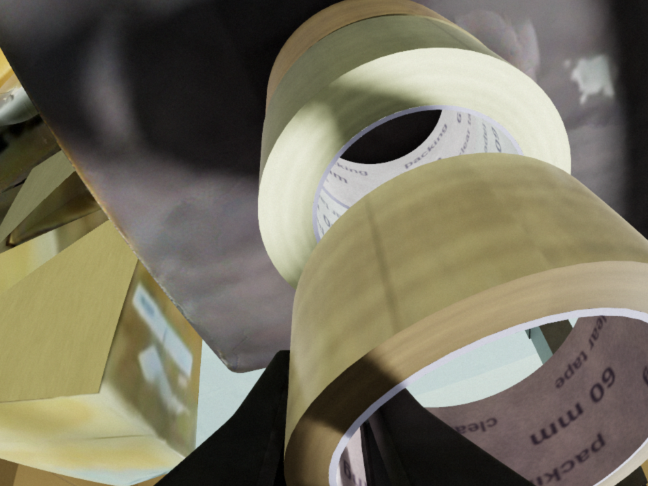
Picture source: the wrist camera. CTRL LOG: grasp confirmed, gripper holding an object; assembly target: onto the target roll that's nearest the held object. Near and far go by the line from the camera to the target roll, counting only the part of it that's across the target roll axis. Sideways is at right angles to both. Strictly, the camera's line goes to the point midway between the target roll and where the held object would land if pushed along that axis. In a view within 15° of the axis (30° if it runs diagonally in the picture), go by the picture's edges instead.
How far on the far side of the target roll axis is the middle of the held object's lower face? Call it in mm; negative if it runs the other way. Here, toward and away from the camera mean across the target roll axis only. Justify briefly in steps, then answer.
Leading end at (467, 319), target roll at (426, 212)
Gap along the axis ≈ 42.8 mm
Pushed straight on, it lands at (428, 225)
Its miss has a component of 12.3 px to the far side
Scale that way ≈ 2.23 px/mm
Offset = 12.3 / 2.23 = 5.5 mm
Answer: 5.5

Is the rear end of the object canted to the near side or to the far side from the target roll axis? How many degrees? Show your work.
Leading end at (467, 319)
30 mm back along its center line: (499, 401)
If it were straight, that would be at (502, 412)
The difference has a component of 9.1 px to the near side
At about 1.66 px/mm, that's 9.1 / 1.66 = 5.5 mm
Its rear end leans asin(5.5 / 30) = 11° that way, so its leading end points to the far side
Answer: near side, 11 deg

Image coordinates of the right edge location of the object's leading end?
(615, 247)

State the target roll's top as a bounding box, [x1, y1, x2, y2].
[258, 48, 571, 322]

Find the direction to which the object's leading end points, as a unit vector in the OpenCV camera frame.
[-0.01, -0.48, 0.88]

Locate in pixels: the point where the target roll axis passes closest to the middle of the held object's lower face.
(467, 306)
